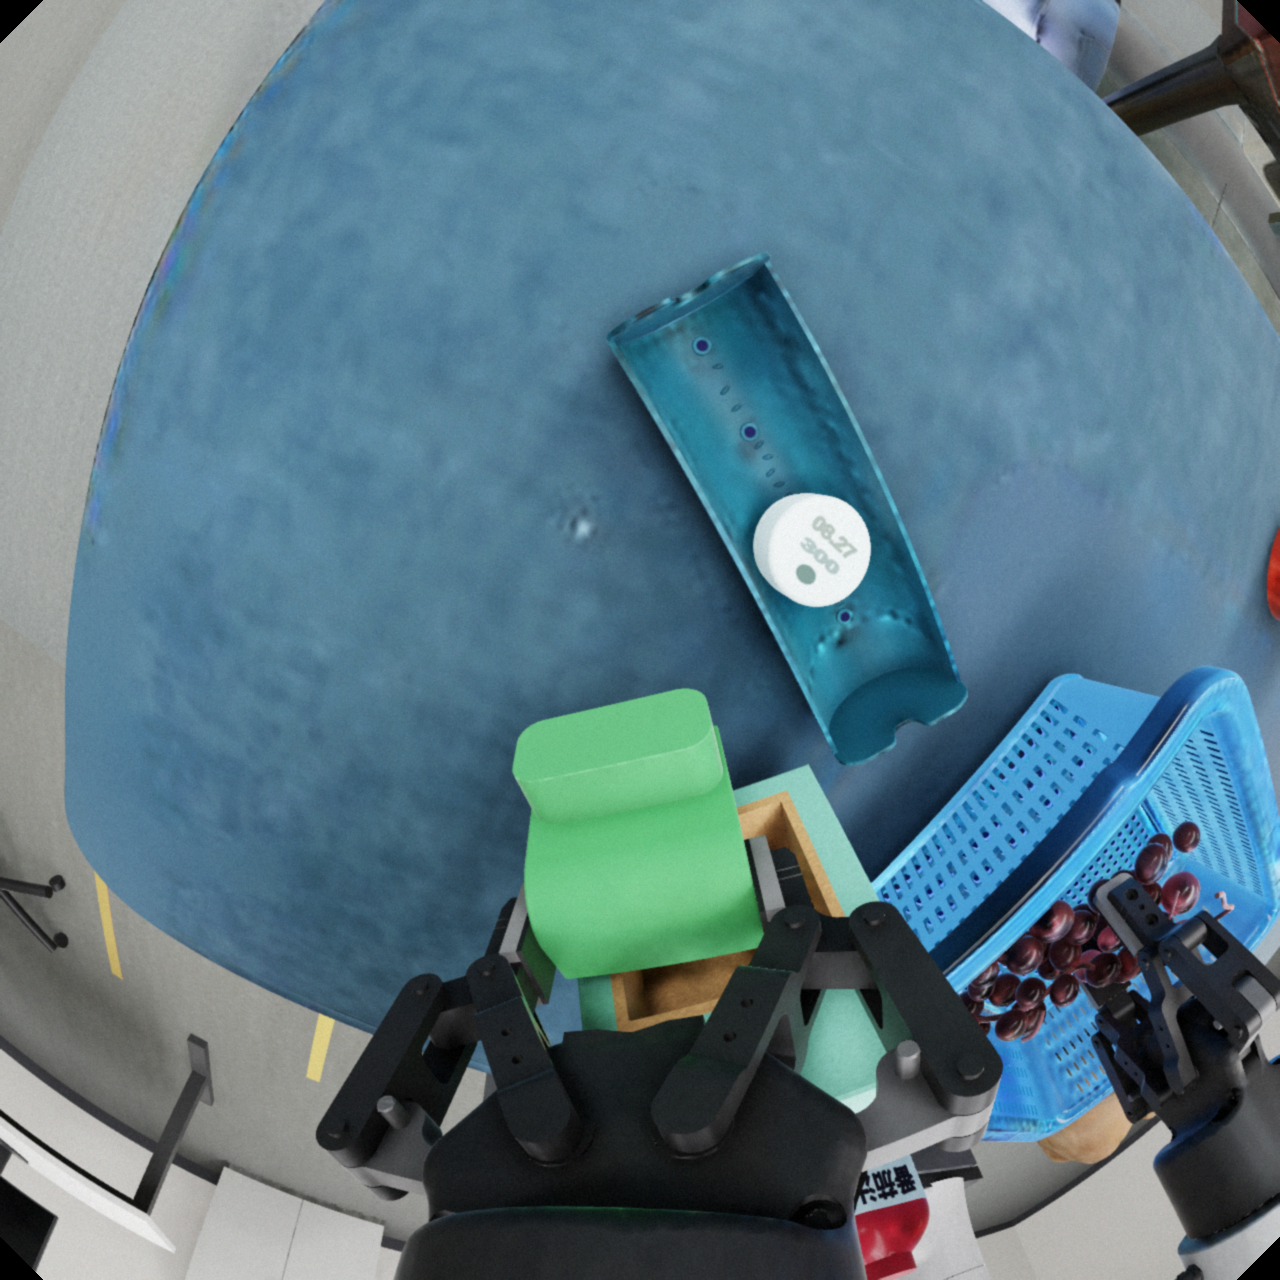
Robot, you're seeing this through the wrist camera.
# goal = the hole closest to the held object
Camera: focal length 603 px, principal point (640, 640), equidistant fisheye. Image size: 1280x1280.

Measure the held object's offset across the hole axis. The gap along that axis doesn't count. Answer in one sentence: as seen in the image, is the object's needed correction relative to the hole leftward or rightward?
Its needed correction is rightward.
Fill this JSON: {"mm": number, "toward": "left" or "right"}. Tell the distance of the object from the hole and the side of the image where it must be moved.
{"mm": 14.8, "toward": "right"}
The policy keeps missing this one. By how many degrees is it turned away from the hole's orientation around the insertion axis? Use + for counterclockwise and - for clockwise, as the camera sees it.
-6°
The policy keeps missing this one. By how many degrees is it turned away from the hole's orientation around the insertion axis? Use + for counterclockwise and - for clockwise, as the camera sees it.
-6°
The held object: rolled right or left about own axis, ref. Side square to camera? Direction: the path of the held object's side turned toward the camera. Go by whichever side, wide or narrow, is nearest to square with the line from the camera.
left
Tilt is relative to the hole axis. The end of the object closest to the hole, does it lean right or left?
It leans left.
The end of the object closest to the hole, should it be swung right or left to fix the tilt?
It should be swung right.
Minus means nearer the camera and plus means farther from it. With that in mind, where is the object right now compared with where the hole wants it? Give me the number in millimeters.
+12.5 mm
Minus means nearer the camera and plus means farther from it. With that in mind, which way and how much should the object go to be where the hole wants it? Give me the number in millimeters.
-12.5 mm
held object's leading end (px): (657, 885)
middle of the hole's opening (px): (713, 903)
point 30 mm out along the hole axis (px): (694, 852)
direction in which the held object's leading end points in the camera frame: [0.25, 0.82, 0.51]
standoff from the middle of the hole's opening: 5.6 mm
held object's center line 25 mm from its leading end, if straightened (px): (635, 841)
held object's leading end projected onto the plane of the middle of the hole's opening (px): (661, 893)
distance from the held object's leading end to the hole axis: 19.3 mm
